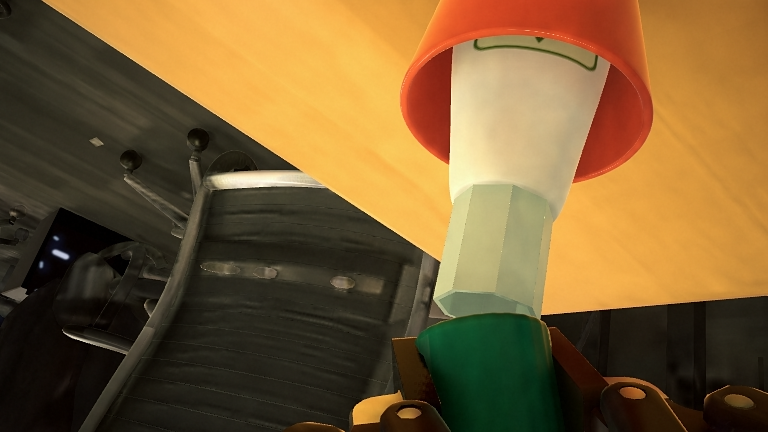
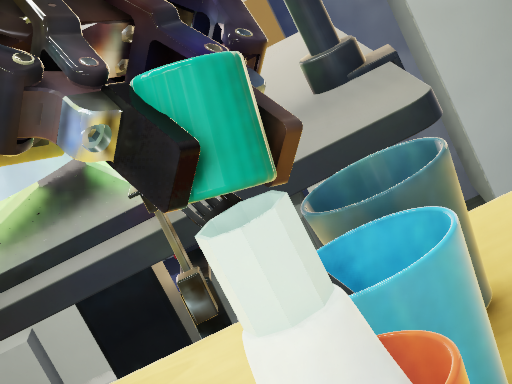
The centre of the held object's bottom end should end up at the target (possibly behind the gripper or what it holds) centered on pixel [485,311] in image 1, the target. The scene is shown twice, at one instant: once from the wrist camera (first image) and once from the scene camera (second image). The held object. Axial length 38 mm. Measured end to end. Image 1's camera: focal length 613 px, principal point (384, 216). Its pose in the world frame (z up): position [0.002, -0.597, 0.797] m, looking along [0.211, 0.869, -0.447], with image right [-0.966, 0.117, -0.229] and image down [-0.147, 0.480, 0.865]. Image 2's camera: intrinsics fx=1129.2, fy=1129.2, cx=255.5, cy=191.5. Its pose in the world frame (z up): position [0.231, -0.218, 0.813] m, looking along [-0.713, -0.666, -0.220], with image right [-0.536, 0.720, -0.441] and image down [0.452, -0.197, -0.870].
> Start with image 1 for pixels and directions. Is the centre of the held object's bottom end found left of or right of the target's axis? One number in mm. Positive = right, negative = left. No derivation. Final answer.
0

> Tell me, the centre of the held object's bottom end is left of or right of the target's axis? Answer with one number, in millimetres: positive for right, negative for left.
0

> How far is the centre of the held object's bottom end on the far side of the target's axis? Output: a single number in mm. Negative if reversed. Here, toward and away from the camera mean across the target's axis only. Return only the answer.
-3

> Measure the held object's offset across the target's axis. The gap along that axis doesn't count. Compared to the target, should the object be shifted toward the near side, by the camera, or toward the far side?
Toward the far side, 3 mm.
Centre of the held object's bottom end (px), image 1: (480, 332)
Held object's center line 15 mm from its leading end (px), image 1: (488, 390)
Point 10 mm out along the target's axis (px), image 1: (479, 346)
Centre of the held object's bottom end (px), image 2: (219, 195)
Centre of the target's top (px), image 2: (240, 214)
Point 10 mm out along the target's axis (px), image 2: (224, 183)
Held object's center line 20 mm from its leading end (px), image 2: (201, 127)
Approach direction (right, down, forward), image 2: [0.44, 0.87, 0.22]
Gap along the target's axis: 7 mm
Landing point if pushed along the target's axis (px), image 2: (231, 217)
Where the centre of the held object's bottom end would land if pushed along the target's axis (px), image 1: (484, 306)

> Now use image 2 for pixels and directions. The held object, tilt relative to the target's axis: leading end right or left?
Left

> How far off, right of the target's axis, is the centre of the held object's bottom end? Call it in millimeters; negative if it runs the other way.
-3

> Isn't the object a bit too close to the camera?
No

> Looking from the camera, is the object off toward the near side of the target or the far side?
Far side
